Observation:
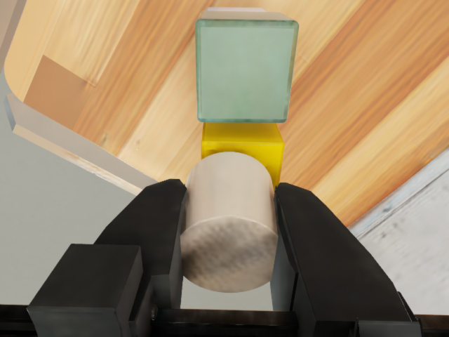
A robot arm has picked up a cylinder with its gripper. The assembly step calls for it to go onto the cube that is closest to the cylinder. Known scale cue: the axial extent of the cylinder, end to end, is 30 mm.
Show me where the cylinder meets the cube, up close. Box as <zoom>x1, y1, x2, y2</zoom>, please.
<zoom>150, 100, 330, 280</zoom>
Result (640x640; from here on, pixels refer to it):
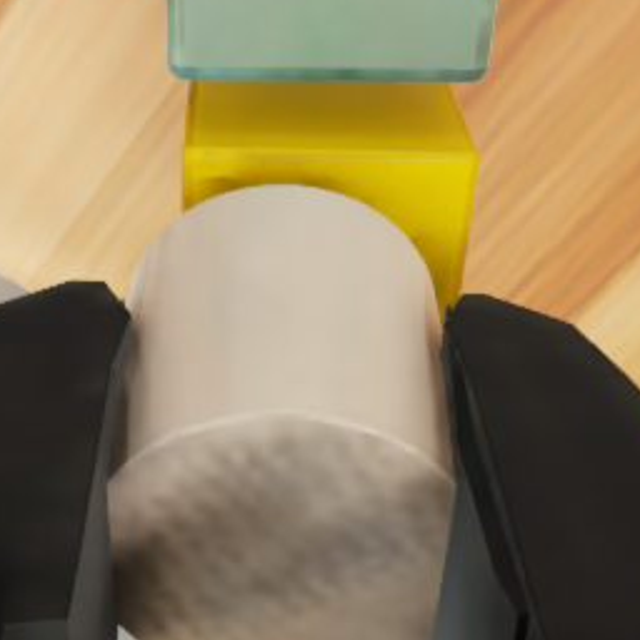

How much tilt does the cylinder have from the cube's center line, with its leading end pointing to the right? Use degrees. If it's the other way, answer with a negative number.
1

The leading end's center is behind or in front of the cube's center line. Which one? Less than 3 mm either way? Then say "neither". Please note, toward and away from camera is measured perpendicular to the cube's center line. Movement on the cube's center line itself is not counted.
neither

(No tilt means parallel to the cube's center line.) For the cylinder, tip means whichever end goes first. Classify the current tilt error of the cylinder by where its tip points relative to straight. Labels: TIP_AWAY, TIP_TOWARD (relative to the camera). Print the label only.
TIP_TOWARD

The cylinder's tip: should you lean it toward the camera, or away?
away

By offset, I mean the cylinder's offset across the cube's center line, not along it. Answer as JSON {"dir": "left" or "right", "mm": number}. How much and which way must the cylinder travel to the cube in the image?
{"dir": "right", "mm": 4.2}

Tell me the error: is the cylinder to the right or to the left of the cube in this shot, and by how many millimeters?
To the left, 4.2 millimeters
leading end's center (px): (281, 313)
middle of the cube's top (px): (322, 281)
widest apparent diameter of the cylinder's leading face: 306 px
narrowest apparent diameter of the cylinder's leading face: 244 px
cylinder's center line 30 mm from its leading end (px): (281, 564)
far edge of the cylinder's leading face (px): (291, 427)
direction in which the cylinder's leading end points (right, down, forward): [0.01, -0.55, 0.84]
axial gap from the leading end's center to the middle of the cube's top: 5.7 mm
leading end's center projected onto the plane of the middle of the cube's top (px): (279, 280)
